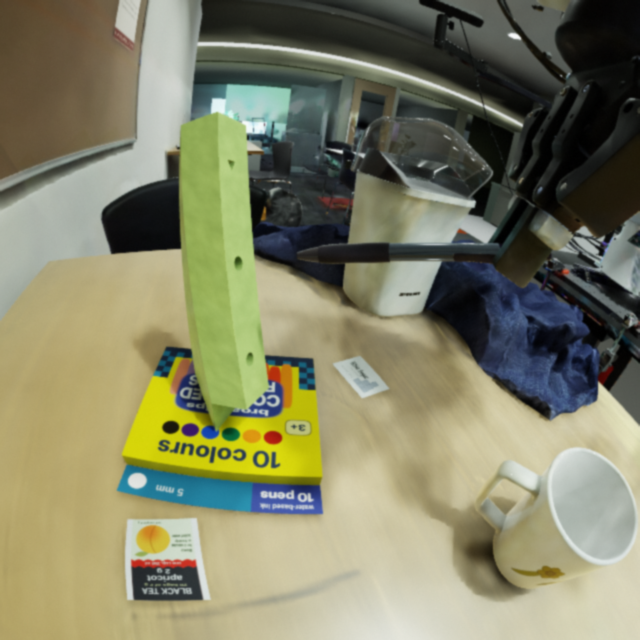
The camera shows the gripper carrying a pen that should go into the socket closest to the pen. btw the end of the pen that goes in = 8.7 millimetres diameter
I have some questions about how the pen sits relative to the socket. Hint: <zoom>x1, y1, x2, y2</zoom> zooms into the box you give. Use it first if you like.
<zoom>200, 160, 350, 310</zoom>
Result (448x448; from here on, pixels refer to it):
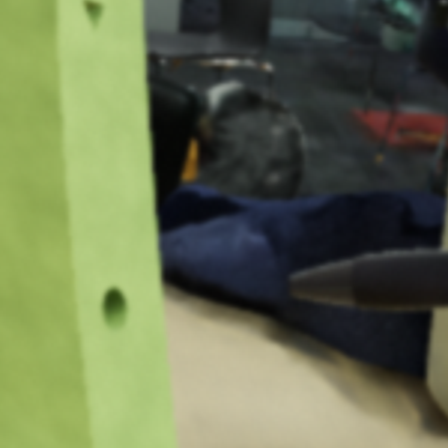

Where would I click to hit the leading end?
(291, 285)

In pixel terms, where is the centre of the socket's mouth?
(115, 309)

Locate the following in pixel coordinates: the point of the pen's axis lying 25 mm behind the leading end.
(415, 280)

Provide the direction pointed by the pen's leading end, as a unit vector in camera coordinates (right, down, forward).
[-0.95, -0.02, 0.32]

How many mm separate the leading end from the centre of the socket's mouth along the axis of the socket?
42 mm

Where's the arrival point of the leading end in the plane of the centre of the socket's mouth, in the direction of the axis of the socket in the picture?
(110, 297)

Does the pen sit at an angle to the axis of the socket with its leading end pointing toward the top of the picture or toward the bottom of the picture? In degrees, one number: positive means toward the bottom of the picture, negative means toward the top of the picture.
0

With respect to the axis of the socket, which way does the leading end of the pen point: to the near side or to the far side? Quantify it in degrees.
0°

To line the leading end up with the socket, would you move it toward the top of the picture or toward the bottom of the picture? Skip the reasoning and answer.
Down

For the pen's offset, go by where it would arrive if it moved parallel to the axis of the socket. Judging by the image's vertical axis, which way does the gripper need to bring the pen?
Down
